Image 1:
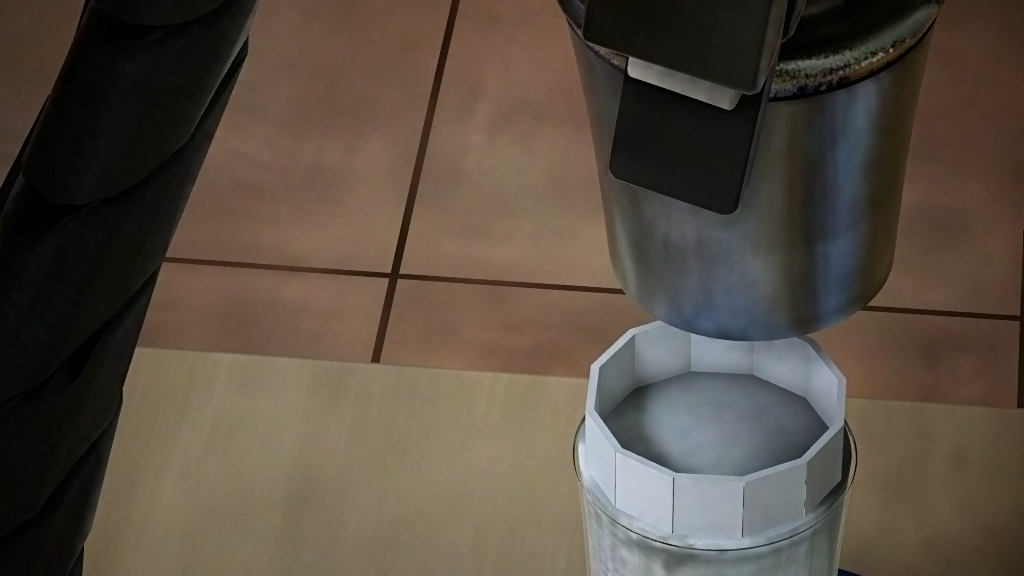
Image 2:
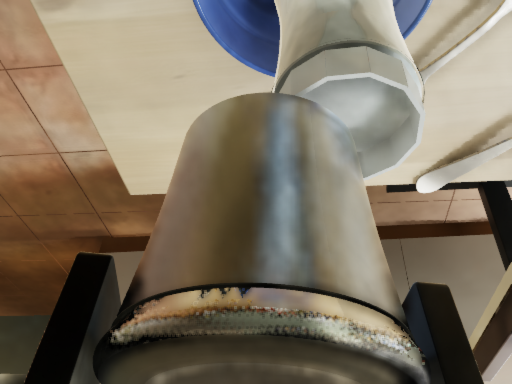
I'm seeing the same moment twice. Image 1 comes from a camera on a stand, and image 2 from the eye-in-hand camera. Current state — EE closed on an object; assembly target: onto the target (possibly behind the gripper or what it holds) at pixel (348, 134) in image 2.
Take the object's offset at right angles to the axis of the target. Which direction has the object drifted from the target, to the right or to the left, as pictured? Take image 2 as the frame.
It has drifted to the left.
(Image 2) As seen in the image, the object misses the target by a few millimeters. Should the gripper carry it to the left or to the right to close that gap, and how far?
To the right, 23 mm
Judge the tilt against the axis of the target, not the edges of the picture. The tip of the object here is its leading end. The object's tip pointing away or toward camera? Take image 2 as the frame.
toward
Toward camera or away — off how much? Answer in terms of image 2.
3 mm toward the camera.
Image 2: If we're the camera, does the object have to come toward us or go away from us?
away from us
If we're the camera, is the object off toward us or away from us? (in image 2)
toward us
